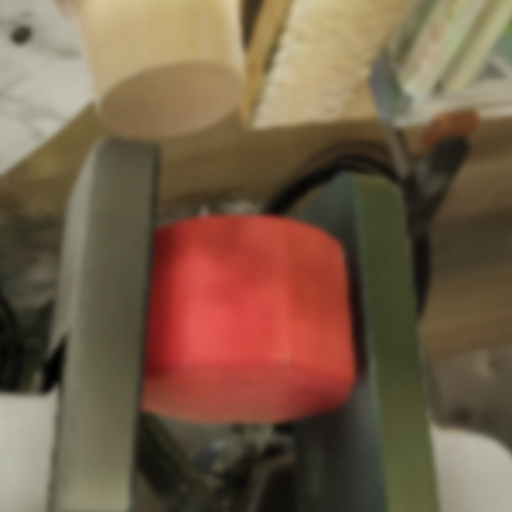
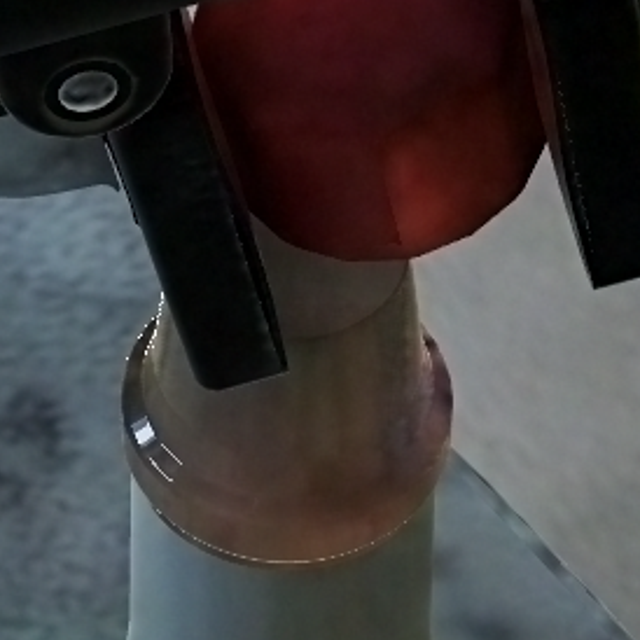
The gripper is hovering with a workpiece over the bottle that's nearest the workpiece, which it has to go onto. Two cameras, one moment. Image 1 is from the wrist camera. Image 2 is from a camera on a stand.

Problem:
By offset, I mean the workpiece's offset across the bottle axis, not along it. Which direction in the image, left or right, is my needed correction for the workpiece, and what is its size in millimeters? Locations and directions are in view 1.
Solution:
Left, 3.7 mm
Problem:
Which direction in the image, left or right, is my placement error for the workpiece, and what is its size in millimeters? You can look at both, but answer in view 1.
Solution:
Right, 3.7 mm
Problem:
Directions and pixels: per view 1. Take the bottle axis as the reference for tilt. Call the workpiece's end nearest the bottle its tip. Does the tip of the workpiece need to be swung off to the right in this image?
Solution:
No.
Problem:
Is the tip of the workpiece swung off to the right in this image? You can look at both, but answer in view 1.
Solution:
Yes.
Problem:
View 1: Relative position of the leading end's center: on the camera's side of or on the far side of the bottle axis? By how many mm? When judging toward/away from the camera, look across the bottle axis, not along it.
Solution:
far side, 6.3 mm
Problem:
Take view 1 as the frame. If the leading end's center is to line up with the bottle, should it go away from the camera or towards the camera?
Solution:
towards
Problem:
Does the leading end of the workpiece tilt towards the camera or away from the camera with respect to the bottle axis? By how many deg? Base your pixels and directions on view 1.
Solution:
away, 2.8°
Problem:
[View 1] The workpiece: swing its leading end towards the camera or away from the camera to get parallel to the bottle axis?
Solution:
towards
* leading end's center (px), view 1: (236, 259)
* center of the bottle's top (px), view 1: (172, 102)
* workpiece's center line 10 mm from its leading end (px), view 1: (237, 350)
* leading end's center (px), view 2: (386, 125)
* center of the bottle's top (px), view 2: (290, 246)
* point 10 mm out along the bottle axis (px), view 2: (294, 160)
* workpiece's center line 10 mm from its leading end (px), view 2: (365, 43)
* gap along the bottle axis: 18.0 mm
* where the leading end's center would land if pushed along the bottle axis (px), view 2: (377, 280)
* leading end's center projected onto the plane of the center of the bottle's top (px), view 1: (207, 120)
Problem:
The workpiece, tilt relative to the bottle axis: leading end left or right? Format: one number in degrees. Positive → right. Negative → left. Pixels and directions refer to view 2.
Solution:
10.7
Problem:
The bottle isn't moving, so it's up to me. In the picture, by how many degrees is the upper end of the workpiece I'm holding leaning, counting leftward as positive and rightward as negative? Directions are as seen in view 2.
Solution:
10.7°
